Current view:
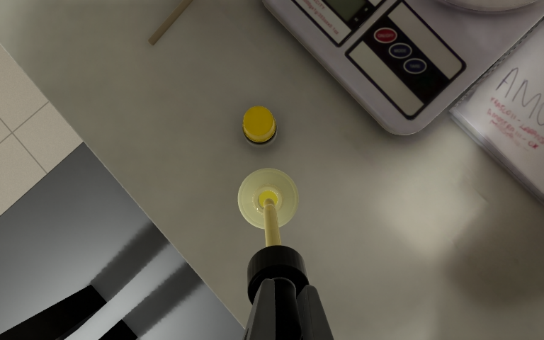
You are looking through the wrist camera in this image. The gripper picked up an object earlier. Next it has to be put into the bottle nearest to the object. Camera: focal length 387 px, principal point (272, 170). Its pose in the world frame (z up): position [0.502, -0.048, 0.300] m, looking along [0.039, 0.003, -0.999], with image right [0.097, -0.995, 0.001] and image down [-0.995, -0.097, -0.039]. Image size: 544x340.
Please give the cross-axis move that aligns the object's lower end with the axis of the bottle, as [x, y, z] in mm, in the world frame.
[0.1, 0.6, 0.0]
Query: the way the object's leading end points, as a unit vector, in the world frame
[0.39, 0.10, -0.91]
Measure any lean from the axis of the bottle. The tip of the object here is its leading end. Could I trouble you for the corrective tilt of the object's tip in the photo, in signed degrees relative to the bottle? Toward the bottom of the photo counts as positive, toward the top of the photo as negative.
+23.6°
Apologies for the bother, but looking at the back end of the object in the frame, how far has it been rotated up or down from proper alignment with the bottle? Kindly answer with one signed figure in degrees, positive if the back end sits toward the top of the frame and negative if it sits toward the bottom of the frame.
-23.6°
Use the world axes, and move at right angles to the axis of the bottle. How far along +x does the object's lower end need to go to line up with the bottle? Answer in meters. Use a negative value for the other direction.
0.0001
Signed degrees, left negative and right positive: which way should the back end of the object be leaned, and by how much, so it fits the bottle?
-3.3°
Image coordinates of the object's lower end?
(268, 201)
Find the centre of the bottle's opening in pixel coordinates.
(268, 200)
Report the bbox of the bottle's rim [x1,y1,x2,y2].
[258, 190, 277, 210]
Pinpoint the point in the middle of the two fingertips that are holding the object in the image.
(285, 288)
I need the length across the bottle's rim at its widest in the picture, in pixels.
19 px
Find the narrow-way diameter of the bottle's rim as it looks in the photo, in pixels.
19 px
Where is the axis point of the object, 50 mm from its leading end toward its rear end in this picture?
(274, 253)
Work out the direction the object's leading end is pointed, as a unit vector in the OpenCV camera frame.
[-0.06, -0.36, 0.93]
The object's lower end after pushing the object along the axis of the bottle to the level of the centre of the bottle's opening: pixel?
(268, 200)
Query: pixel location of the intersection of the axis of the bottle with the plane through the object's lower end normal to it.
(267, 201)
